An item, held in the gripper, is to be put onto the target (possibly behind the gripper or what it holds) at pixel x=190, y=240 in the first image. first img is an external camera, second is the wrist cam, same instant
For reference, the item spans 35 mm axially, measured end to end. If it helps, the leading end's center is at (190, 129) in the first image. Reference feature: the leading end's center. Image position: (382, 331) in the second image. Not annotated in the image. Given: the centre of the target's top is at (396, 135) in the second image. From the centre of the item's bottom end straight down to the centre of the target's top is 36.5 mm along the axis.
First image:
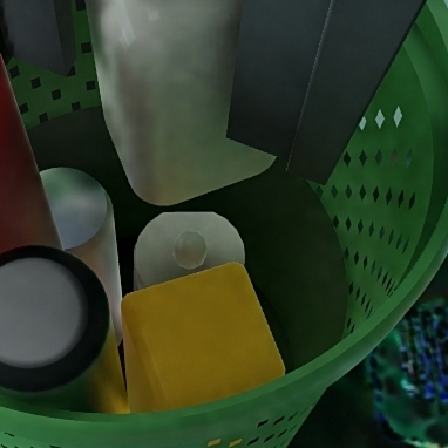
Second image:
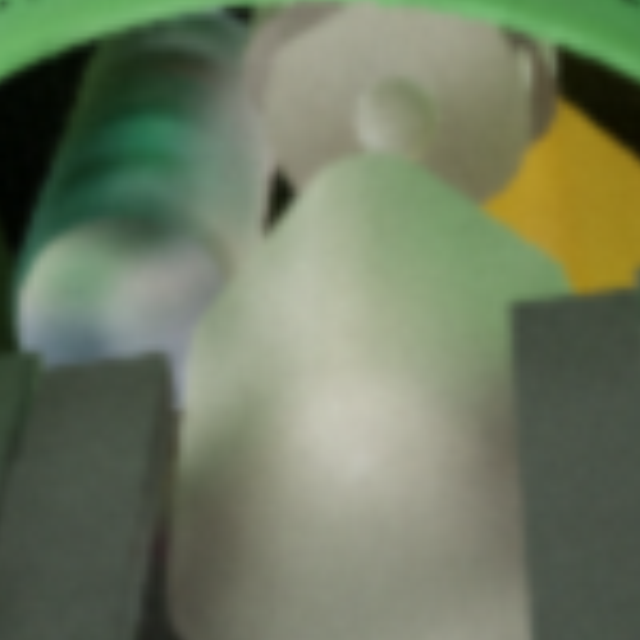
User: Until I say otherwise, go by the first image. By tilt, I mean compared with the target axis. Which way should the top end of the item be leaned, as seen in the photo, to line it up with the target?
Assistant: Right

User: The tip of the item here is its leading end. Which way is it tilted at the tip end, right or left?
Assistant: right

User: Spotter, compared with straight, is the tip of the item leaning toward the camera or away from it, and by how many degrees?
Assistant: Away from the camera, 4°

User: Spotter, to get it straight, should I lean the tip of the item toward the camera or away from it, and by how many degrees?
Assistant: Toward the camera, 4°

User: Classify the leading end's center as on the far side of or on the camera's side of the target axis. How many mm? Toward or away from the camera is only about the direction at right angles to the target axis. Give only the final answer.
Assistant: 1 mm to the camera's side

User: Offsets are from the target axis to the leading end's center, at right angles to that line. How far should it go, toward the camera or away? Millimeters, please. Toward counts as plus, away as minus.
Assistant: -1 mm

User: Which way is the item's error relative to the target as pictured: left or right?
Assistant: Left
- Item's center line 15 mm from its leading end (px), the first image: (190, 65)
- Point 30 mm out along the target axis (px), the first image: (197, 147)
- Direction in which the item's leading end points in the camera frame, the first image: [0.06, 0.28, 0.96]
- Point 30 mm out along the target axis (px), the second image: (390, 271)
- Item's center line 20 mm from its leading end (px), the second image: (379, 476)
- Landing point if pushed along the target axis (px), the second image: (390, 157)
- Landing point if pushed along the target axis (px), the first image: (183, 246)
